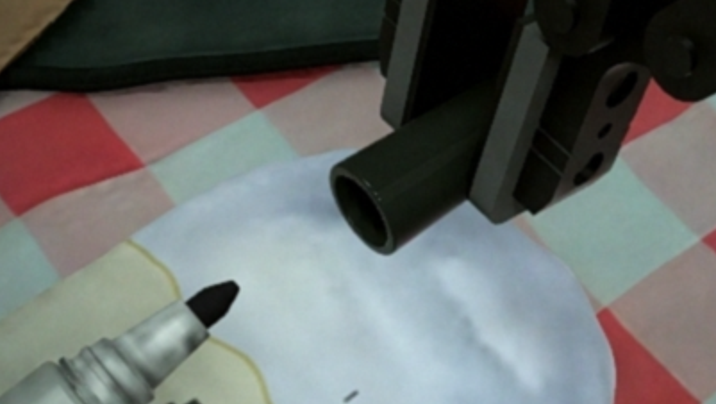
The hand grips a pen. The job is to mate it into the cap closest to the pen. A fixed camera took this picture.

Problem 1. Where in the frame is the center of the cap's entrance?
[360, 211]

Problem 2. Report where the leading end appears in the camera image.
[236, 284]

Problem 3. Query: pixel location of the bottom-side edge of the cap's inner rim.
[383, 246]

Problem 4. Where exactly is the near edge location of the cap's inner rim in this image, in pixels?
[373, 203]

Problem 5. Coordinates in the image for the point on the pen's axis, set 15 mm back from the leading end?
[153, 349]

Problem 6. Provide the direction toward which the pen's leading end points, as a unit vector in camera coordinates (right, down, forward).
[0.74, -0.63, 0.24]

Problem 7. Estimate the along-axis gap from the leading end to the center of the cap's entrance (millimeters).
23

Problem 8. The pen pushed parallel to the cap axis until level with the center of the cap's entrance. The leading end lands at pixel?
[360, 204]

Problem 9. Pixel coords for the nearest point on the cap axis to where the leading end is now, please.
[238, 290]

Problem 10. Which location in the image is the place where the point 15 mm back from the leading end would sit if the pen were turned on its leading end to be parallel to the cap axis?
[149, 340]

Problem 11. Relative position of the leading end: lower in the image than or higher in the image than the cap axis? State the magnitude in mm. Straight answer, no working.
1 mm higher

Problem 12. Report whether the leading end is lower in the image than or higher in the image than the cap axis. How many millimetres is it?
1 mm higher

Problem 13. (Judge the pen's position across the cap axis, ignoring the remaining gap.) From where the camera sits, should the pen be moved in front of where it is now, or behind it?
behind

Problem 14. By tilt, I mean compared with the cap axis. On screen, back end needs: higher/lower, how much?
Higher, 5°

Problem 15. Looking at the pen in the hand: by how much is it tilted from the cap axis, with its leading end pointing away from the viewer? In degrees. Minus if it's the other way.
-10

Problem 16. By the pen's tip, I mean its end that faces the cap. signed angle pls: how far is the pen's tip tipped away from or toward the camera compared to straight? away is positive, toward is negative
-10°
